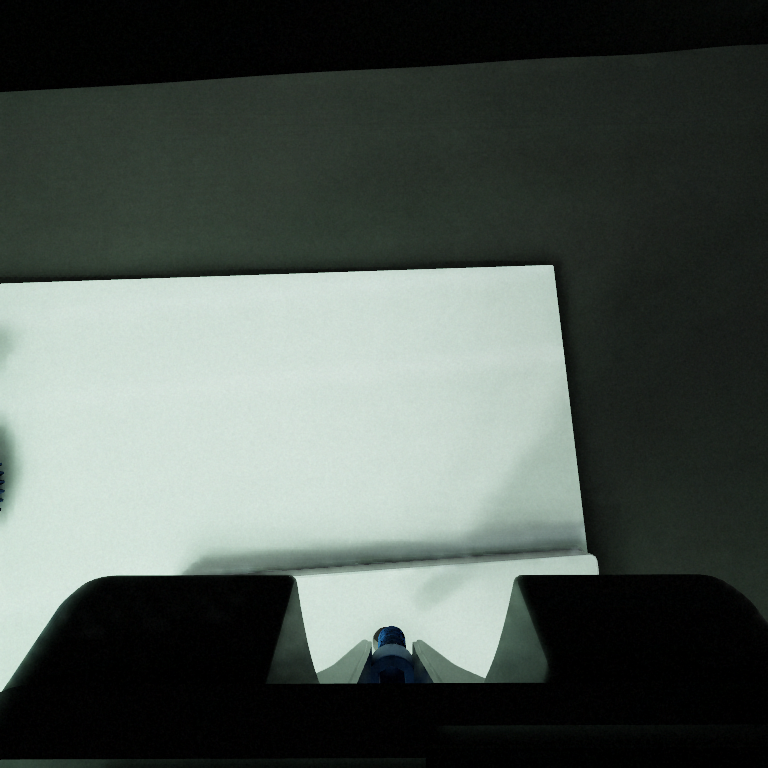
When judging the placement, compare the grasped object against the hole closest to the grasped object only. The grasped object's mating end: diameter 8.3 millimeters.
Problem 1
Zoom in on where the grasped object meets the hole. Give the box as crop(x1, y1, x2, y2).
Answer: crop(330, 590, 440, 700)
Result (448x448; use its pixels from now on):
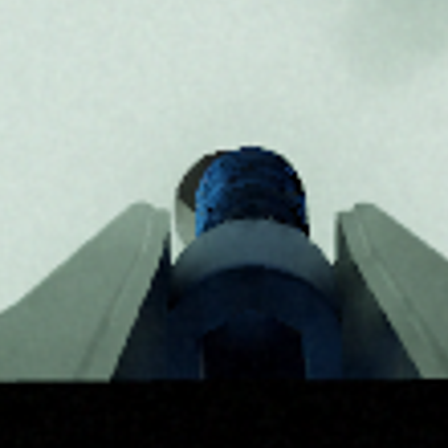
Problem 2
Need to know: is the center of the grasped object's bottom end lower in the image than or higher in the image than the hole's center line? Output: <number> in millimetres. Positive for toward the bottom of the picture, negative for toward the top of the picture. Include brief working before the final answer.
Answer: Leading end at (251, 199), hole at (230, 208)
Gap along the axis ≈ 15.6 mm
Pushed straight in, it lands at (236, 147)
Its miss has a component of 61.2 px toward the top of the picture
Scale that way ≈ 13.05 px/mm
Offset = 61.2 / 13.05 = 4.7 mm
Final answer: -4.7
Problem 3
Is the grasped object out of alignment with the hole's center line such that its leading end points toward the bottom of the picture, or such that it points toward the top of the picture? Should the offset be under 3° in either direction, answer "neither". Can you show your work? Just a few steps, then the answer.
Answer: Leading end at (251, 199)
20 mm back along its center line: (250, 312)
If it were straight, that would be at (274, 282)
The difference has a component of 29.3 px toward the bottom of the picture
At about 16.2 px/mm, that's 29.3 / 16.2 = 1.8 mm
Its rear end leans asin(1.8 / 20) = 5° that way, so its leading end points toward the top of the picture
Final answer: Up
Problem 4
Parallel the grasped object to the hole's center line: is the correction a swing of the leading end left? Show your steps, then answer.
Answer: Leading end at (251, 199)
20 mm back along its center line: (250, 312)
If it were straight, that would be at (274, 282)
The difference has a component of 24.2 px left
At about 15.06 px/mm, that's 24.2 / 15.06 = 1.6 mm
Its rear end leans asin(1.6 / 20) = 5° that way, so its leading end points right
Final answer: Yes
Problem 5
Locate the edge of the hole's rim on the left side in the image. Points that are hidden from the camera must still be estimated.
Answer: (174, 209)
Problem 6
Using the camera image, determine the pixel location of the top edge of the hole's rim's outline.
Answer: (230, 149)
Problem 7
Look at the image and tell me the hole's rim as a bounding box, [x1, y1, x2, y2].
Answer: [175, 149, 285, 268]
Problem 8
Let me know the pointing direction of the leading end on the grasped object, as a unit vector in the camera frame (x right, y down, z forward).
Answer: [0.02, 0.09, 1.00]
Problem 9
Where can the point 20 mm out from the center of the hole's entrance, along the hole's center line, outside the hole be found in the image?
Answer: (249, 285)
